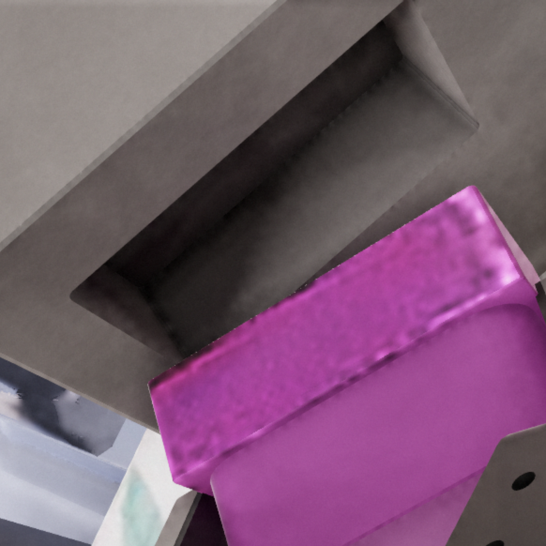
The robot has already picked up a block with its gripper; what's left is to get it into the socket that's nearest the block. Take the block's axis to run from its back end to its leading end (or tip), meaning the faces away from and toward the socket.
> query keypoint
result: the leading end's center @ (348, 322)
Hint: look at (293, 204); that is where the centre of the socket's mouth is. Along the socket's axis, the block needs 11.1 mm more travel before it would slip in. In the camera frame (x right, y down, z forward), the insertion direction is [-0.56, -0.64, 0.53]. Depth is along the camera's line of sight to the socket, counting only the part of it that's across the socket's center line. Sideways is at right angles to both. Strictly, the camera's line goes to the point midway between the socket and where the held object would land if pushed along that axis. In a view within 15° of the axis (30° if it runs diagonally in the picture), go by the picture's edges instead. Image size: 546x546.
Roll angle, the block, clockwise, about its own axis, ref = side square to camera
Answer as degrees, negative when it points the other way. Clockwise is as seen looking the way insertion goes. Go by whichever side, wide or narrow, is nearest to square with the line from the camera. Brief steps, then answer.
Across its leading end, its midline runs from (200, 410) to (505, 227)
Square to the camera, that would run from (176, 392) to (515, 253)
So it's rolled about 16° counterclockwise
So: -16
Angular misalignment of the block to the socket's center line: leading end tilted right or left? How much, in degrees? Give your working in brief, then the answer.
Leading end at (348, 322)
30 mm back along its center line: (409, 470)
If it were straight, that would be at (447, 445)
The difference has a component of 46.1 px left
At about 6.33 px/mm, that's 46.1 / 6.33 = 7.3 mm
Its back end leans asin(7.3 / 30) = 14° that way, so its leading end points right
So: right, 14°
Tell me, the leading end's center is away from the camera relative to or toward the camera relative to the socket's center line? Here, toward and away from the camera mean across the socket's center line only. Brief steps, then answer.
Leading end at (348, 322), socket at (293, 204)
Gap along the axis ≈ 11.1 mm
Pushed straight in, it lands at (316, 282)
Its miss has a component of 74.8 px away from the camera
Scale that way ≈ 3.65 px/mm
Offset = 74.8 / 3.65 = 20.5 mm
So: away
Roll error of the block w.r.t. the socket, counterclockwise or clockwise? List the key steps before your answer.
Across its leading end, its midline runs from (200, 410) to (505, 227)
Matched to the socket, that would run from (195, 408) to (508, 231)
So it's rolled about 3° counterclockwise
So: counterclockwise
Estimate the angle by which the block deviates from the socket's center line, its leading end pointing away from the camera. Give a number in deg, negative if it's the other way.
0
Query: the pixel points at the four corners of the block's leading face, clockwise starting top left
(144, 382), (473, 182), (533, 266), (248, 434)
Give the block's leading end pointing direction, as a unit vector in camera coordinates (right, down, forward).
[-0.36, -0.78, 0.52]
